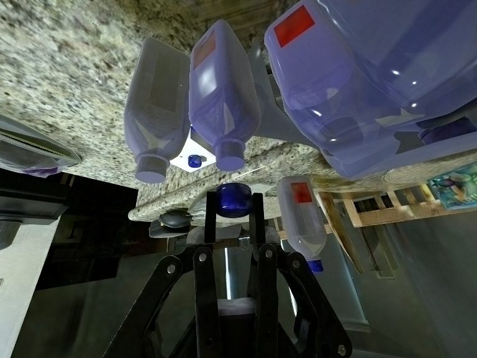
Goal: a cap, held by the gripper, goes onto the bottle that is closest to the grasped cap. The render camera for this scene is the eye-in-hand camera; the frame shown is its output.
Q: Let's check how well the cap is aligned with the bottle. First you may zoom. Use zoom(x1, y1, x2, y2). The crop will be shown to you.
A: zoom(170, 140, 270, 240)
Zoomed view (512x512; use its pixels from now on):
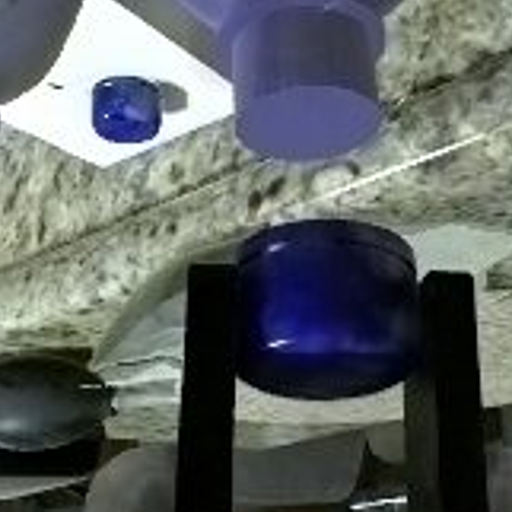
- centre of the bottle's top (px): (308, 126)
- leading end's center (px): (323, 264)
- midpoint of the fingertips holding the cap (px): (324, 281)
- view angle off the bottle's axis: 60.0°
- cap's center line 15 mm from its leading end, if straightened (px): (331, 353)
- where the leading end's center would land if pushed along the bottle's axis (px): (310, 133)
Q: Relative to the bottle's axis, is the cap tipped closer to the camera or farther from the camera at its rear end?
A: closer
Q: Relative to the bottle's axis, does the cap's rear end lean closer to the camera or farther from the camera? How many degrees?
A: closer, 6.7°
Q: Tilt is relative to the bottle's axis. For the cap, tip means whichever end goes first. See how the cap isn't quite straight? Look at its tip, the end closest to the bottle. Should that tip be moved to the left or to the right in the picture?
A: Left
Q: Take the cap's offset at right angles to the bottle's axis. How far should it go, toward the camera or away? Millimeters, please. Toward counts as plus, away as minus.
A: +2.4 mm
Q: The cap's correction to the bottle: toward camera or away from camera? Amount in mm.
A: Toward camera, 2.4 mm.
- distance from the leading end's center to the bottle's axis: 2.4 mm
